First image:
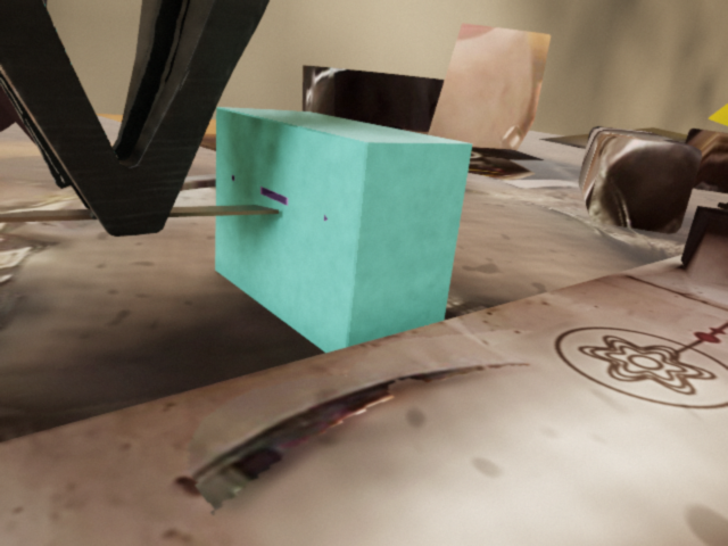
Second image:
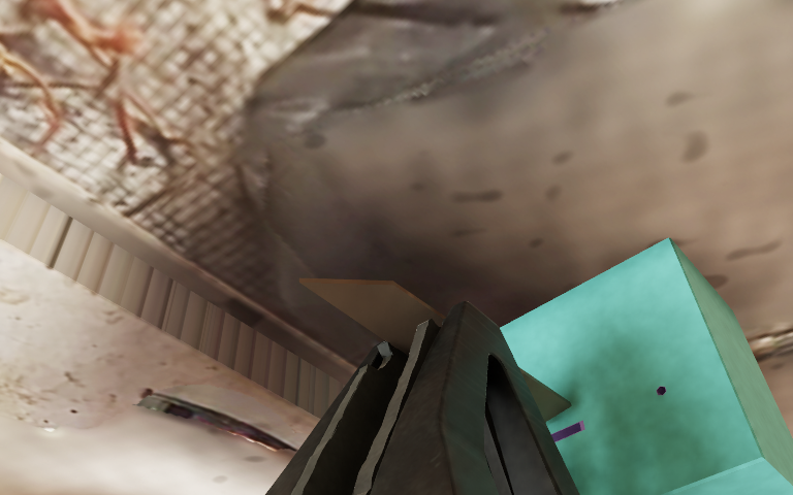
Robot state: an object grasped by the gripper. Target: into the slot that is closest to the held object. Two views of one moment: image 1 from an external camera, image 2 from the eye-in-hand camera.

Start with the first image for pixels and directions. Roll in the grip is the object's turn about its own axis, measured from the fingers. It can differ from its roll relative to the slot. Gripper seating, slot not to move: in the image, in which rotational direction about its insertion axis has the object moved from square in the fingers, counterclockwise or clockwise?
Counterclockwise

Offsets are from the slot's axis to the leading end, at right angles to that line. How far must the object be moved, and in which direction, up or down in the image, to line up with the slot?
3.4 mm up

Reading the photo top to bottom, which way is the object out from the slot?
Toward the bottom

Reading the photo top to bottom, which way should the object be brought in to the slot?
Toward the top

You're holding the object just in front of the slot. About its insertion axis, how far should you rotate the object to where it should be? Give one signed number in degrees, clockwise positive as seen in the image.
+7°

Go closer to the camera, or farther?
Closer.

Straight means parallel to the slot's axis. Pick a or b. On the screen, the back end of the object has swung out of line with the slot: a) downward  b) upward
b
